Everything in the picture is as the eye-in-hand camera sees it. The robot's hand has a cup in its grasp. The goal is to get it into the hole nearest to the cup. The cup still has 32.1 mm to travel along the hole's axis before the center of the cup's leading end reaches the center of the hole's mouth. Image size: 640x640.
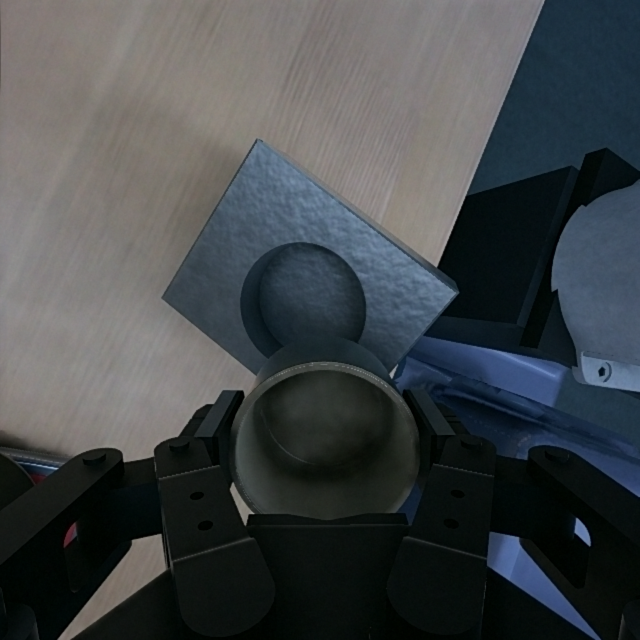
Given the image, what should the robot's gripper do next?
Swing the cup's tail end 14 deg to the left, pivoting on its leading end. Shift the cup 18.1 mm to the left and 31.1 mm toward the top of the picture. Then guide it straight in.
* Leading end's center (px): [323, 406]
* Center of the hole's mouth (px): [301, 308]
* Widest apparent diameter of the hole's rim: 131 px
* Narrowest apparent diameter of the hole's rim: 123 px
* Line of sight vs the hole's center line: 19 deg
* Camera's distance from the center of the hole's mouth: 19.5 cm
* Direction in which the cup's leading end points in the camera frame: [0.00, -0.18, 0.98]
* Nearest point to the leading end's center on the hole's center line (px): [276, 323]
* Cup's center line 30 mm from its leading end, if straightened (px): [300, 442]
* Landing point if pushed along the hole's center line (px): [340, 379]
